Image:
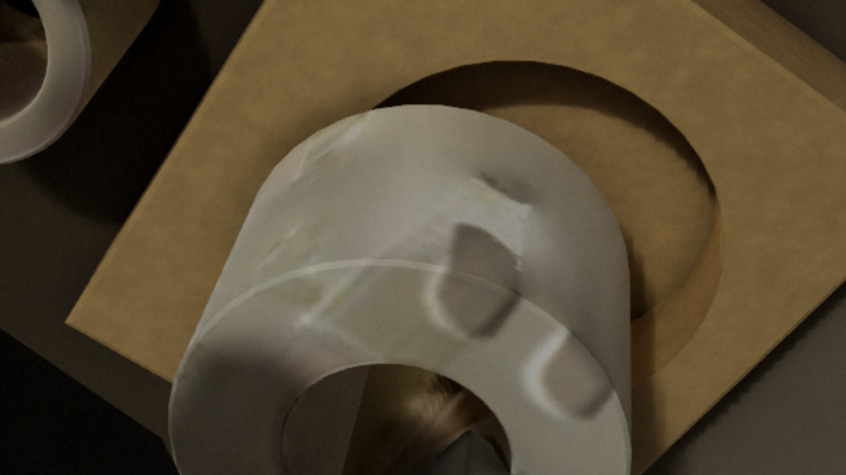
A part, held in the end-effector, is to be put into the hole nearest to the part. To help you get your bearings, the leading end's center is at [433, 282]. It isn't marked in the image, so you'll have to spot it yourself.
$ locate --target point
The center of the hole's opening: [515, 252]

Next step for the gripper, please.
Shift the part 12 mm right and 3 mm closer to the camera. Then guide it straight in.
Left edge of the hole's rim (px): [312, 222]
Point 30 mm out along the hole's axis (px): [503, 364]
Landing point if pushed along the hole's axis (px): [438, 258]
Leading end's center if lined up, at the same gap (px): [513, 276]
